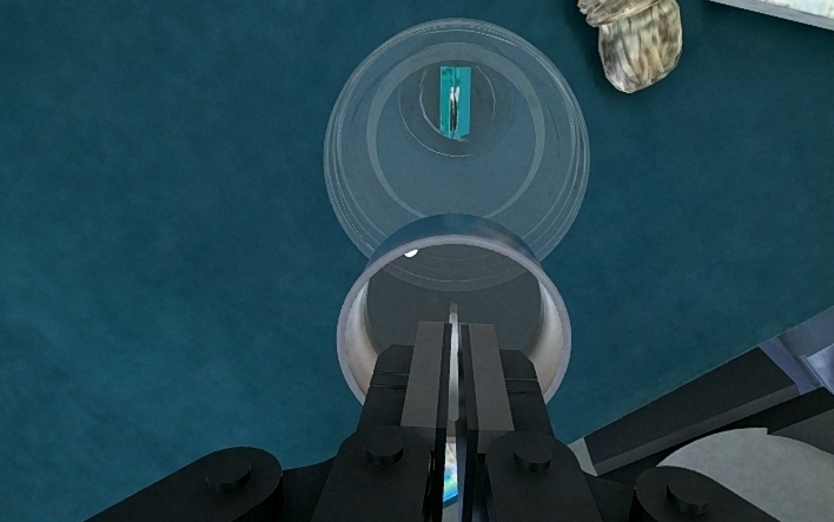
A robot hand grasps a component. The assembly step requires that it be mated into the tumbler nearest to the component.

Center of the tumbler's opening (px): (456, 170)
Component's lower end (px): (453, 305)
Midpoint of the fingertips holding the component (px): (453, 381)
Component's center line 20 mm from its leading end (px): (453, 343)
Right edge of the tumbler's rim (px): (575, 169)

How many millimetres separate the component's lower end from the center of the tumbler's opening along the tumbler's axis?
Hard to tell from nearly end-on: probably 0 to 8 mm. A side view would settle it.
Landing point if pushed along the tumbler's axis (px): (453, 302)
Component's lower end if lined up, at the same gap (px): (456, 171)

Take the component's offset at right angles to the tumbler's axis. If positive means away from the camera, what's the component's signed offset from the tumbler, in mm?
+33.5 mm

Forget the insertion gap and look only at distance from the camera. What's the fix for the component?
Move it toward the camera.

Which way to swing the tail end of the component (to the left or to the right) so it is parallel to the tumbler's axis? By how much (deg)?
0°
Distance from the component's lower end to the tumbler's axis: 33.5 mm
